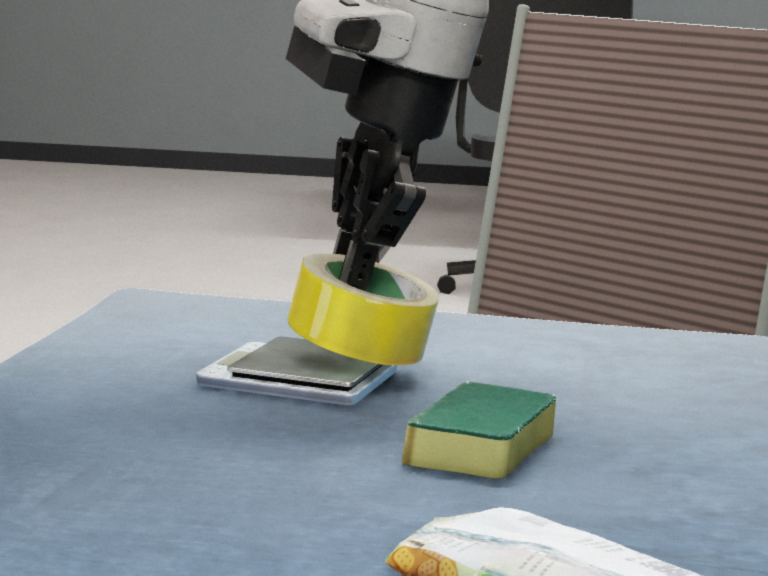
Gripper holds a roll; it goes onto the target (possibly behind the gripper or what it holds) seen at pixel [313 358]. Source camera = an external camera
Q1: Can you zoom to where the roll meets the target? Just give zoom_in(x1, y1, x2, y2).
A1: zoom_in(140, 140, 540, 540)
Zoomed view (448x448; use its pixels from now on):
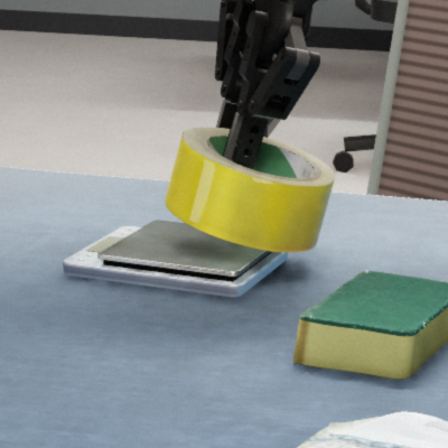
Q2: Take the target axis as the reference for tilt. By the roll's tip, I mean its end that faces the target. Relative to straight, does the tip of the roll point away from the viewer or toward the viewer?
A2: away
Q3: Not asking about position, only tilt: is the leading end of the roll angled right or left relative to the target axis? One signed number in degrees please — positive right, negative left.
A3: -14.0
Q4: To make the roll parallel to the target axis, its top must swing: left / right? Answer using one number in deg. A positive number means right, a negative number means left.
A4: -14.0
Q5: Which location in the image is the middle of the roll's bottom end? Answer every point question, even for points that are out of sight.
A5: (241, 220)
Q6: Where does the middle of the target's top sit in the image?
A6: (193, 244)
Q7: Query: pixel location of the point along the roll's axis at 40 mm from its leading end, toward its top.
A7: (258, 164)
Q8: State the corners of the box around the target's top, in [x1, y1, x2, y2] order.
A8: [94, 218, 287, 272]
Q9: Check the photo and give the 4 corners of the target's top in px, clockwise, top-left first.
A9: (94, 254), (154, 218), (287, 234), (237, 272)
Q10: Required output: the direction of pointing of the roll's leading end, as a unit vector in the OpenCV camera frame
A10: [-0.27, 0.93, 0.26]
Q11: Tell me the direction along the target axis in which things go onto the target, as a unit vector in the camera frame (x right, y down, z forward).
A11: [-0.03, 0.97, 0.22]
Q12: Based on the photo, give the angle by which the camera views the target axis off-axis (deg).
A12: 74.5 degrees
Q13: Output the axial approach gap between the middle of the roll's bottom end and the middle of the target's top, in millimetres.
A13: 17.0 mm
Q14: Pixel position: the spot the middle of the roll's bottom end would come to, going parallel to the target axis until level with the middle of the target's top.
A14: (240, 245)
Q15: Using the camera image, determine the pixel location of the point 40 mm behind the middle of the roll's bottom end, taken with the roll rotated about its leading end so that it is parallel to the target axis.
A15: (243, 161)
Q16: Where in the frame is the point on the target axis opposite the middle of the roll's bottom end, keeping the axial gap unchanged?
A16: (194, 219)
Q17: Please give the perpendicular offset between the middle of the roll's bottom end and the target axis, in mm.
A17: 31.1 mm
